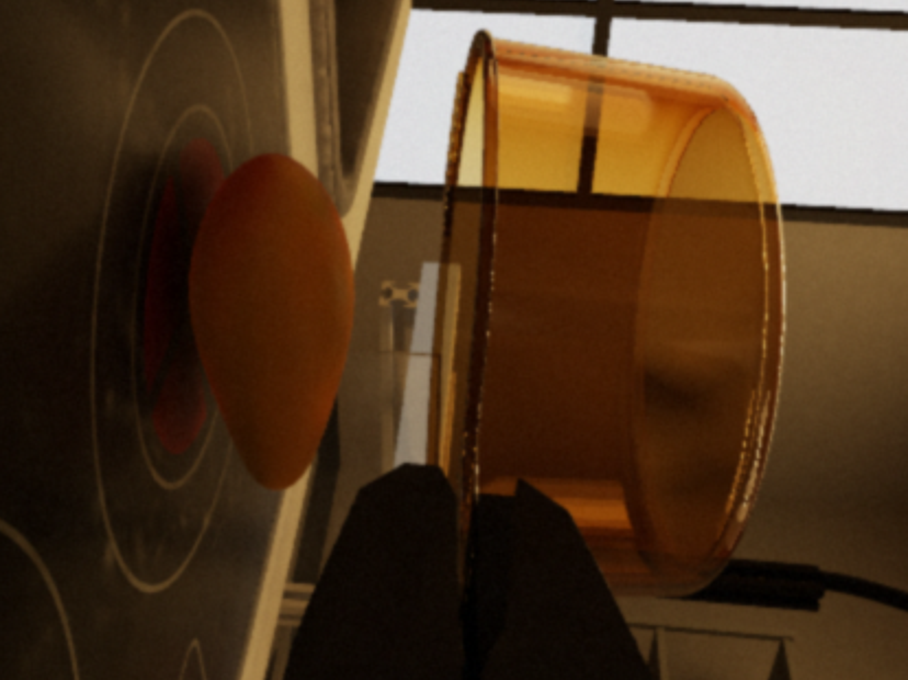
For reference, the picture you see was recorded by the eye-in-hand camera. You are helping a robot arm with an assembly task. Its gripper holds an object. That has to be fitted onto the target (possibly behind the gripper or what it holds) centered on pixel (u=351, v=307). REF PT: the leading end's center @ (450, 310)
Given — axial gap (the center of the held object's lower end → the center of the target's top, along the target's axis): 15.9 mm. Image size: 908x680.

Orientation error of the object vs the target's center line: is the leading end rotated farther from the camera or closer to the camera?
Closer
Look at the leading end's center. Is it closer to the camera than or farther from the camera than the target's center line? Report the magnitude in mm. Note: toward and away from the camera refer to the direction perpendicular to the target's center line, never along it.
Hard to tell from this view: somewhere between 15.0 mm closer and 3.0 mm closer. A closer look or another angle would help.
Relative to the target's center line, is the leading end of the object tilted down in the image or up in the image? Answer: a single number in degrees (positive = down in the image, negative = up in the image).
-1
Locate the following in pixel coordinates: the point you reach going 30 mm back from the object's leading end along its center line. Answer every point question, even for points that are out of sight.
(645, 326)
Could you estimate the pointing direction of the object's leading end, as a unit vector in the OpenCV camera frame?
[-1.00, -0.09, -0.01]
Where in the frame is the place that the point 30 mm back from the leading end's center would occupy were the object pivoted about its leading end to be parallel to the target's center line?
(649, 323)
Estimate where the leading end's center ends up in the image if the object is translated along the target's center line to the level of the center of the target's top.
(346, 303)
